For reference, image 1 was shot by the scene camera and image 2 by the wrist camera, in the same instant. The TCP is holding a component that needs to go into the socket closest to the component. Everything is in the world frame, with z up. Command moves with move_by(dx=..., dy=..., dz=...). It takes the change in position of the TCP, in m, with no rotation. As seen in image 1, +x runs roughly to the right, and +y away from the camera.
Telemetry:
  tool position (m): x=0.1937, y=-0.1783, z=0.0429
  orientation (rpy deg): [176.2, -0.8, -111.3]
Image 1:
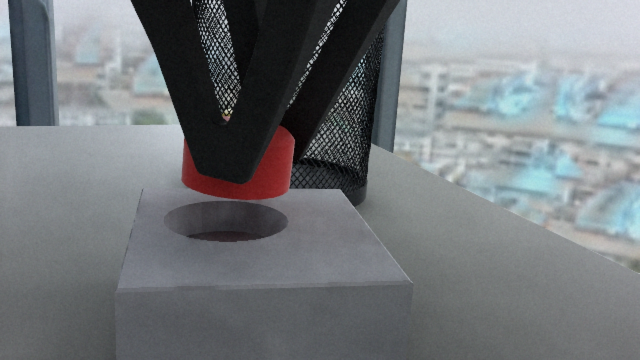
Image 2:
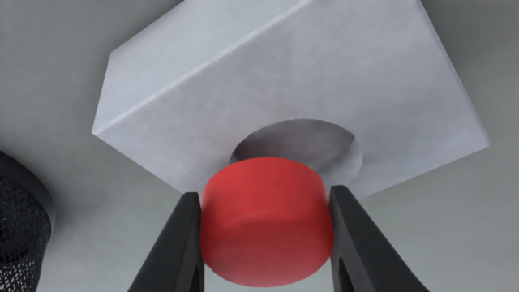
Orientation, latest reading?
[176.2, -0.8, -111.3]

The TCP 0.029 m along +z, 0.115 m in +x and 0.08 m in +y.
move_by(dx=0.1150, dy=0.0800, dz=0.0290)

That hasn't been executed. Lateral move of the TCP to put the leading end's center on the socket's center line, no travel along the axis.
move_by(dx=-0.0009, dy=-0.0088, dz=0.0000)
